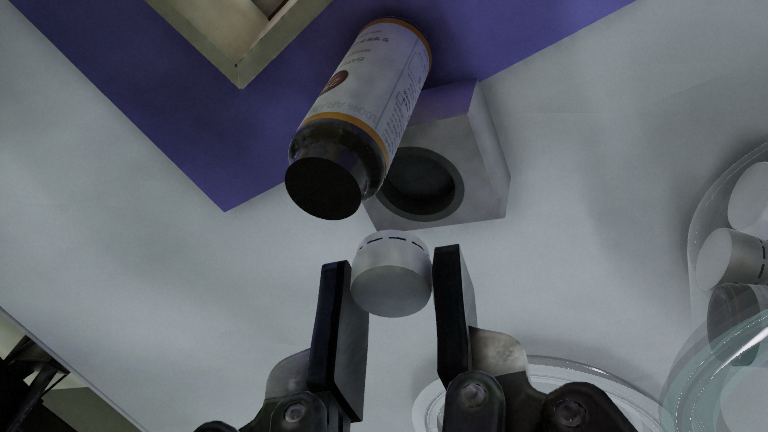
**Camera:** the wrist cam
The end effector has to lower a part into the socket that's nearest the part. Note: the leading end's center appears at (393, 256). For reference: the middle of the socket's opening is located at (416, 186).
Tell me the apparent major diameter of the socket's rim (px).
78
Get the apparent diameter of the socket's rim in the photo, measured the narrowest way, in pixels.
59
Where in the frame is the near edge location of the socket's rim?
(426, 156)
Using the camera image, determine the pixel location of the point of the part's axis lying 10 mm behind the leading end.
(391, 283)
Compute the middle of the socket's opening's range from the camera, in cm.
18.8 cm
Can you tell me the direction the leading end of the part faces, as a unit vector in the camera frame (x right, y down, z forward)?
[0.06, -0.66, 0.74]
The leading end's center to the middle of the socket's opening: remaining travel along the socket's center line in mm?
34.6 mm
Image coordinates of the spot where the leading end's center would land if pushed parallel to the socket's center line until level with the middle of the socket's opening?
(418, 180)
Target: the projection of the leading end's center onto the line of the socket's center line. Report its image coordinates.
(391, 262)
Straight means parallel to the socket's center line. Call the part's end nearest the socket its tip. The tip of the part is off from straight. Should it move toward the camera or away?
toward
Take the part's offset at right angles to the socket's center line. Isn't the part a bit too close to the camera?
Yes
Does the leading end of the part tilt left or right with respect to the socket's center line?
left
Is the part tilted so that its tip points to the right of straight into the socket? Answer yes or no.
no
